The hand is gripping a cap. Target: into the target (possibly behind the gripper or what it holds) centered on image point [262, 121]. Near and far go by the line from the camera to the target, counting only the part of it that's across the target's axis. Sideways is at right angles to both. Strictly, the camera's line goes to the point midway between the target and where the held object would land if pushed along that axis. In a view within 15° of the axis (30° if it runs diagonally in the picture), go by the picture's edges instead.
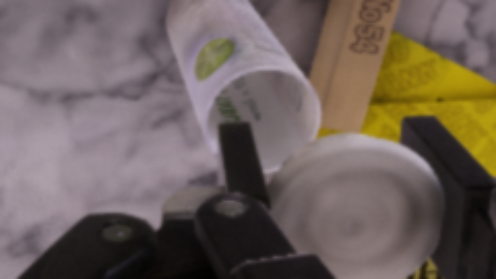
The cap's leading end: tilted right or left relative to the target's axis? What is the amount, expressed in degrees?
6 deg right

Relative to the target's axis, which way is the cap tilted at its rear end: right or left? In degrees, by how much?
6 deg left

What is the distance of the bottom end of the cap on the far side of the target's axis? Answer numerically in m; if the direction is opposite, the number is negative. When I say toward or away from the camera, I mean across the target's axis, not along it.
-0.0003

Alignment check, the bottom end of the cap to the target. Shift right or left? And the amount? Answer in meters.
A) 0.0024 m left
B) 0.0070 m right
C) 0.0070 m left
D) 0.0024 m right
C

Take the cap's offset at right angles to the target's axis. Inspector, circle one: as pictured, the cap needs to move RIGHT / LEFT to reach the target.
Left
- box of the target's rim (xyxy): [206, 69, 317, 170]
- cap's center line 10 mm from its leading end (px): (351, 223)
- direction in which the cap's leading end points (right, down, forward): [-0.01, -0.45, 0.89]
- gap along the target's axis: 0.0414 m
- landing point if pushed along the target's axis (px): (286, 106)
